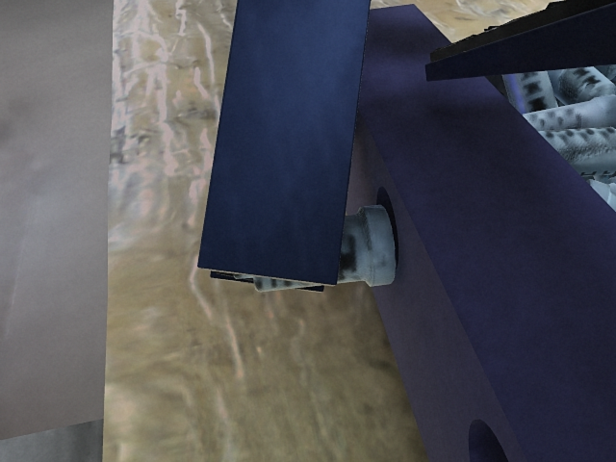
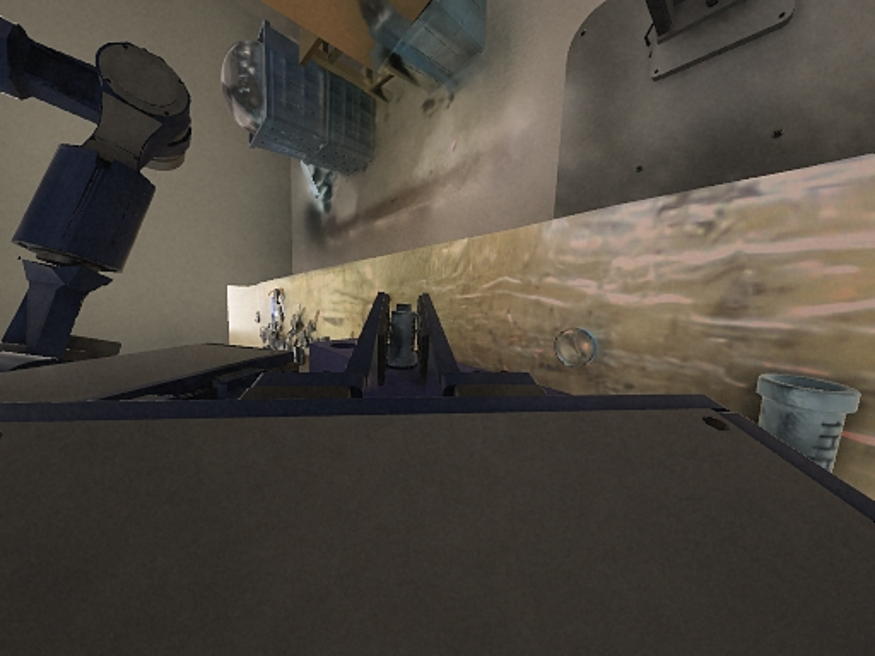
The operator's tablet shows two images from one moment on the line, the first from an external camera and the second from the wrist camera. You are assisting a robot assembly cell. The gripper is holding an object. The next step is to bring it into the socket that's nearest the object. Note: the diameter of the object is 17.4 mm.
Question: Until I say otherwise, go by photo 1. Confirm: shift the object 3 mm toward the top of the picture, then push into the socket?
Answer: Yes. It's already straight, so go ahead.

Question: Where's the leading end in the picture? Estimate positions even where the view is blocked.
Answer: (386, 244)

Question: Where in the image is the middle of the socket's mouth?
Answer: (386, 228)

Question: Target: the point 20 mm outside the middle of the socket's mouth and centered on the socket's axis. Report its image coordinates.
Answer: (297, 242)

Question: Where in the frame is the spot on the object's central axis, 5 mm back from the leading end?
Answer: (363, 246)

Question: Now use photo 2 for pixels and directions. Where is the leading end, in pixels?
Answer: (400, 362)

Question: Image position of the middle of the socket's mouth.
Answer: (400, 364)

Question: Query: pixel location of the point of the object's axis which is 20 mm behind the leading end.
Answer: (402, 327)

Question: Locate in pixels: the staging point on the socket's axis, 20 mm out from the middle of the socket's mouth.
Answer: (402, 329)

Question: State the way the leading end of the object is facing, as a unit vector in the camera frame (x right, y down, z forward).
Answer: [-0.08, 0.98, 0.18]

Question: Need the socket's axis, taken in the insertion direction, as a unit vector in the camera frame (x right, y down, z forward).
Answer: [-0.07, 0.99, 0.14]

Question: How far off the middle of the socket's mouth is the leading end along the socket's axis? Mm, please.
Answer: 1 mm

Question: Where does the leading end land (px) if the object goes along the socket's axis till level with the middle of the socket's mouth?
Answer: (400, 363)

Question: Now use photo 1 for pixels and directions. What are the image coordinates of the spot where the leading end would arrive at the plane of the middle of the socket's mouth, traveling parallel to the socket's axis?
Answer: (389, 243)
